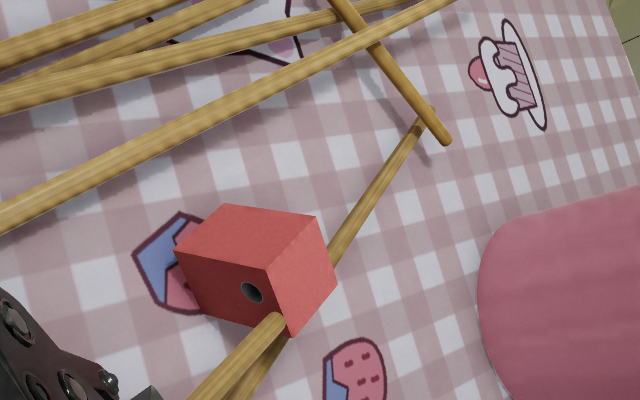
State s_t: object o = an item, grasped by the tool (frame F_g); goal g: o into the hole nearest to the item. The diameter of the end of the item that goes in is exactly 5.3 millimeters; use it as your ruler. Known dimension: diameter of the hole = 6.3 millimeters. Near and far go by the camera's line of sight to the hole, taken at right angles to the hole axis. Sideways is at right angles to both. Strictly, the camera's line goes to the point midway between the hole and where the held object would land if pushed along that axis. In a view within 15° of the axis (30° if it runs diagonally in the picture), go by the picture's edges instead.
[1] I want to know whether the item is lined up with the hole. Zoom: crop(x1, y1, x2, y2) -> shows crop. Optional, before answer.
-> crop(230, 240, 390, 400)
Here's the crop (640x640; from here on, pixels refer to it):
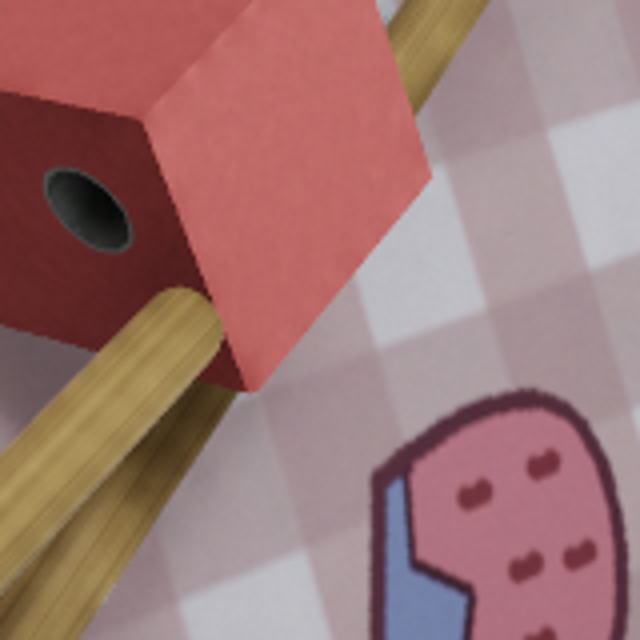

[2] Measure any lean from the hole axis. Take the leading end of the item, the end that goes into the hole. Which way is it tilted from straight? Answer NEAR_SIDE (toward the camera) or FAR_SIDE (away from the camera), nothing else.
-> FAR_SIDE

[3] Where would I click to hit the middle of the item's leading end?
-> [195, 314]

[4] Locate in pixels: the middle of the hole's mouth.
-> [88, 210]

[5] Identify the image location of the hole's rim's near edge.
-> [104, 190]

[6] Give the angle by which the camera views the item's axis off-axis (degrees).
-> 48.5

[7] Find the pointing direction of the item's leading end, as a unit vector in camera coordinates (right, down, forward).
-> [0.48, -0.43, 0.77]

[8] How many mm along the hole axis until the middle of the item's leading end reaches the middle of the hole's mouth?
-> 2.3 mm

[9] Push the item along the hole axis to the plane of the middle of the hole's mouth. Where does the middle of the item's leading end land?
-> [216, 290]

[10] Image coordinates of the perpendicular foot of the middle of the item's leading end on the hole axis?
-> [66, 233]

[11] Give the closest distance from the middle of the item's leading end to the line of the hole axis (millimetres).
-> 9.9
